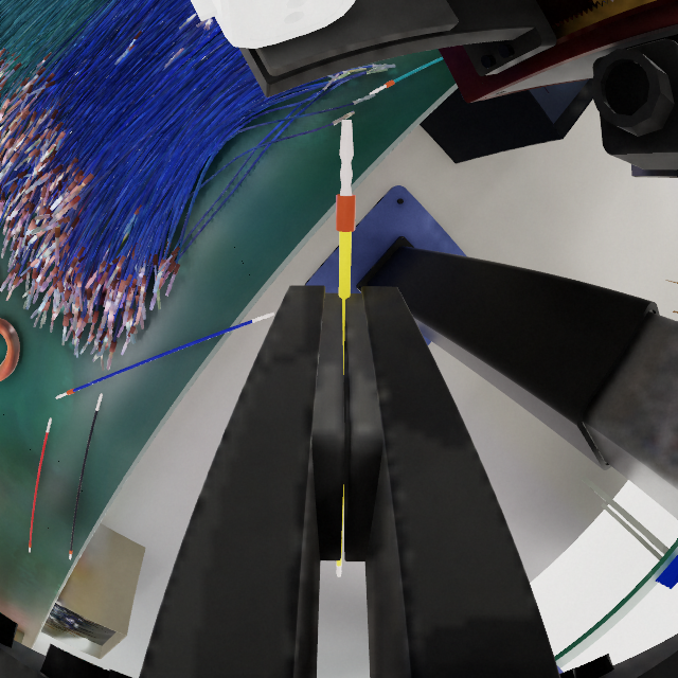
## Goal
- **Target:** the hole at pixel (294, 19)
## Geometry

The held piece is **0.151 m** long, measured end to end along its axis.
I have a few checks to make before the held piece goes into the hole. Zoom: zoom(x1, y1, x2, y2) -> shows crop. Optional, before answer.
zoom(180, 0, 520, 340)
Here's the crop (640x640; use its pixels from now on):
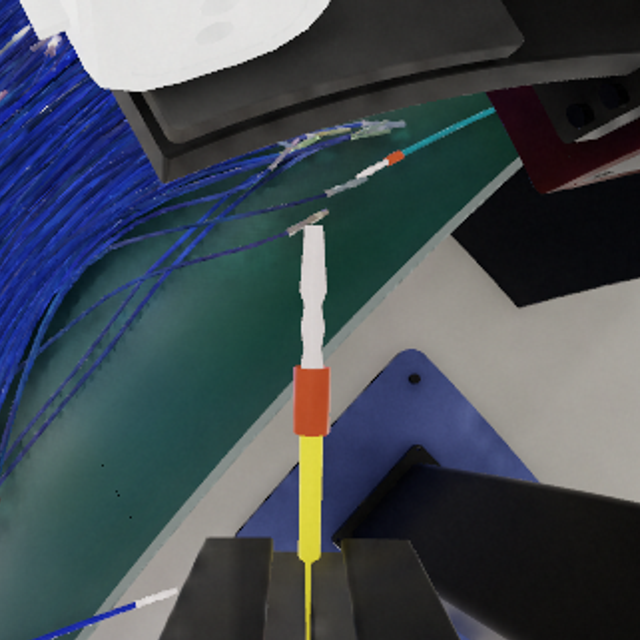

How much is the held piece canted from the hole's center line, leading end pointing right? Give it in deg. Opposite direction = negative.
+26

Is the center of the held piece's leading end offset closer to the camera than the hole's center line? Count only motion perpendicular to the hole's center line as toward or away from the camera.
No

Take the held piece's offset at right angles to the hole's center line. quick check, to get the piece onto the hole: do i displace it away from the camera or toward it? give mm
toward the camera, 6.9 mm

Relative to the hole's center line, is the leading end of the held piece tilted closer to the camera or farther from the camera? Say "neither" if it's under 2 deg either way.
Closer

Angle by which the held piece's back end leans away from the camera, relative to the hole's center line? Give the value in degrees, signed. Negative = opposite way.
+5

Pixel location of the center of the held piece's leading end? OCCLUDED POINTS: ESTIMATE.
(313, 225)

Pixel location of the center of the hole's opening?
(216, 35)

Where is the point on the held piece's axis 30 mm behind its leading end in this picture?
(309, 564)

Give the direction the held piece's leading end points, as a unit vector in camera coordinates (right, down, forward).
[0.01, -0.86, -0.51]

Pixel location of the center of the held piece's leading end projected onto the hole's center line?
(310, 208)

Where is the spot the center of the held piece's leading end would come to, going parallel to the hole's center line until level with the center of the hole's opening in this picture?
(230, 69)
